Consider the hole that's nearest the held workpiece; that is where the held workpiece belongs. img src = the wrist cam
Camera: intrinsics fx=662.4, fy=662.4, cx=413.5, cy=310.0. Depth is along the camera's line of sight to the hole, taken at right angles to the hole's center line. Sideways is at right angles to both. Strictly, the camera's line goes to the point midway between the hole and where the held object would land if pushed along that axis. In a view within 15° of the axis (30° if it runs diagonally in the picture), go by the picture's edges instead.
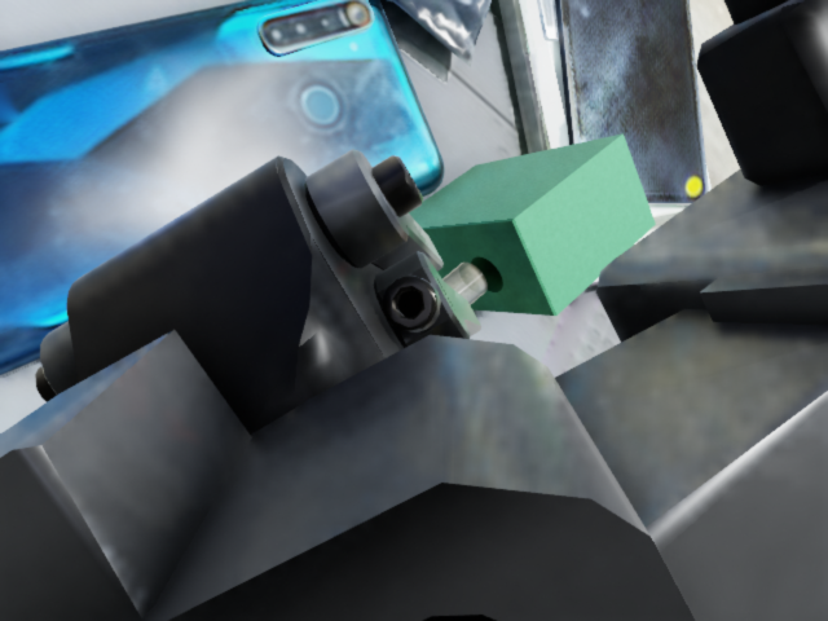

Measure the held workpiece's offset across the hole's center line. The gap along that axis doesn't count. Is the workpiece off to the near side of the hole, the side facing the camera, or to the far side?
far
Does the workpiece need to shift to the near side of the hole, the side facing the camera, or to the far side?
near
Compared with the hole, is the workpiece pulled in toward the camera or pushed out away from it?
Pushed out
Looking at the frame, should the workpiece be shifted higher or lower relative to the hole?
Lower
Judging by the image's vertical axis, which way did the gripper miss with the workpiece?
Up
